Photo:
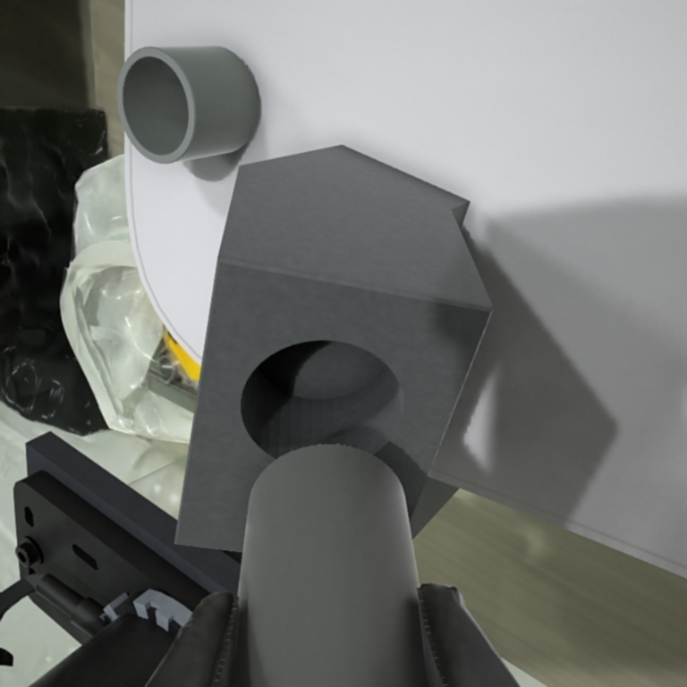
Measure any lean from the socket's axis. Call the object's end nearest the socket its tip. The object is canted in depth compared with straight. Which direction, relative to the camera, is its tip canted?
Away from the camera
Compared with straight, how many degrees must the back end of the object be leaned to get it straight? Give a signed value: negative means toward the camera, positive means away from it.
+4°
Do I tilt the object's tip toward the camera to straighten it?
Yes.
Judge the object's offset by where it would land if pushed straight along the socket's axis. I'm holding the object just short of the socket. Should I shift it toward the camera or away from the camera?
I should shift it toward the camera.
